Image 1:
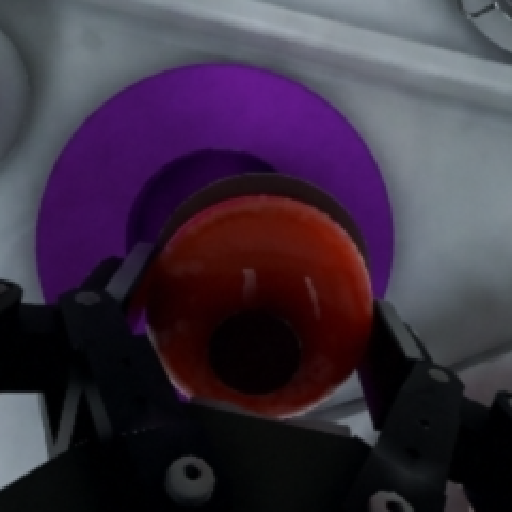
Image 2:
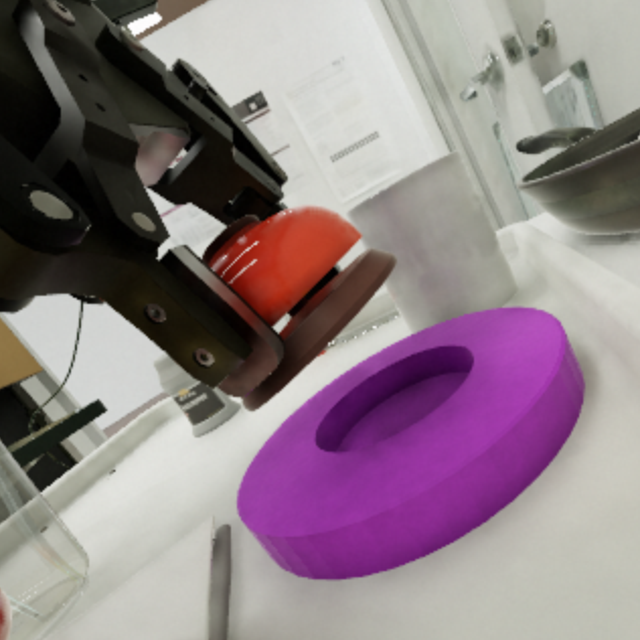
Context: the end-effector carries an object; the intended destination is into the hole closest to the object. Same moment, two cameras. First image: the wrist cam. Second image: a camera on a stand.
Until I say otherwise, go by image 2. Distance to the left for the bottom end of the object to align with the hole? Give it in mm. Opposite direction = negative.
-10.1
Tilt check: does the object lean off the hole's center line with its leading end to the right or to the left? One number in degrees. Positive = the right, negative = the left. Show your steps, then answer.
Leading end at (325, 333)
30 mm back along its center line: (258, 271)
If it were straight, that would be at (278, 256)
The difference has a component of 24.9 px to the left
At about 3.08 px/mm, that's 24.9 / 3.08 = 8.1 mm
Its tail end leans asin(8.1 / 30) = 16° that way, so its leading end points to the right
Final answer: 16
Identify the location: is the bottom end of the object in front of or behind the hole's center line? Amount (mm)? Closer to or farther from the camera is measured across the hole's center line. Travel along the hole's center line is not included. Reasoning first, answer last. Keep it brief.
Leading end at (325, 333), hole at (392, 393)
Gap along the axis ≈ 38.2 mm
Pushed straight in, it lands at (378, 420)
Its miss has a component of 16.5 px toward the viewer
Scale that way ≈ 0.94 px/mm
Offset = 16.5 / 0.94 = 17.6 mm
Final answer: In front, 17.6 mm
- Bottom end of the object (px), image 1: (262, 276)
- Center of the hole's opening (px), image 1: (217, 239)
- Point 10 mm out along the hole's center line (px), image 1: (214, 242)
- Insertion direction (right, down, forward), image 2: [0.47, 0.84, 0.28]
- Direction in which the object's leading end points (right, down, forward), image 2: [0.69, 0.68, 0.25]
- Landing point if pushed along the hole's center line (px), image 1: (264, 258)
